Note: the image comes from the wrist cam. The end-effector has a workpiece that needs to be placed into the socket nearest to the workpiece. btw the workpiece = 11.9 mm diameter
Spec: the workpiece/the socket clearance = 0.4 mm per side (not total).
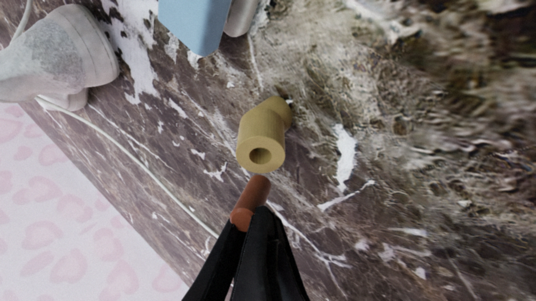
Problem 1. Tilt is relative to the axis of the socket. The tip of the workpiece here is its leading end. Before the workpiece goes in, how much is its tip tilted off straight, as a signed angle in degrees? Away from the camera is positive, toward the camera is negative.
+18°
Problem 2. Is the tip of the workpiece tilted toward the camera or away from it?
away
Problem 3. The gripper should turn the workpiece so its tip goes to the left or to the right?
So the tip goes to the left.
